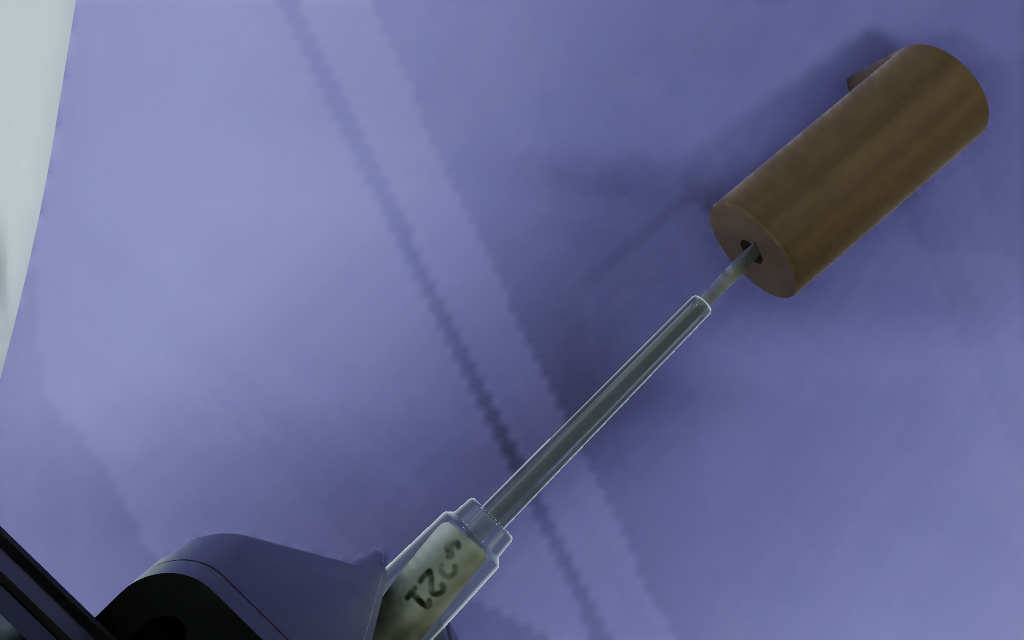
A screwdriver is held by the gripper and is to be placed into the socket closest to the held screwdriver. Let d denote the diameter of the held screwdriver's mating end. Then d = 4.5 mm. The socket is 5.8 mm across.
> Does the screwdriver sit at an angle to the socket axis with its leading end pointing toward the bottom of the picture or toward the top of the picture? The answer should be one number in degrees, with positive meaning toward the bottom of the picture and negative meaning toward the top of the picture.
-5
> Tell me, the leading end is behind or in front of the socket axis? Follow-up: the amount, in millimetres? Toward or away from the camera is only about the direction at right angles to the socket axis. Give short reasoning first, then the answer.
Leading end at (757, 247), socket at (751, 251)
Gap along the axis ≈ 3.1 mm
Pushed straight in, it lands at (770, 236)
Its miss has a component of 24.1 px toward the viewer
Scale that way ≈ 2.14 px/mm
Offset = 24.1 / 2.14 = 11.3 mm
=> in front, 11.3 mm
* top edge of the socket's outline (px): (741, 240)
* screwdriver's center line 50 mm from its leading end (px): (560, 448)
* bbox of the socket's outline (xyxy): [740, 239, 762, 263]
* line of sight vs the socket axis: 68°
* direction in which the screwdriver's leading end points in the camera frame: [0.71, -0.69, 0.16]
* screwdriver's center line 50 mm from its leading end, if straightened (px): (542, 429)
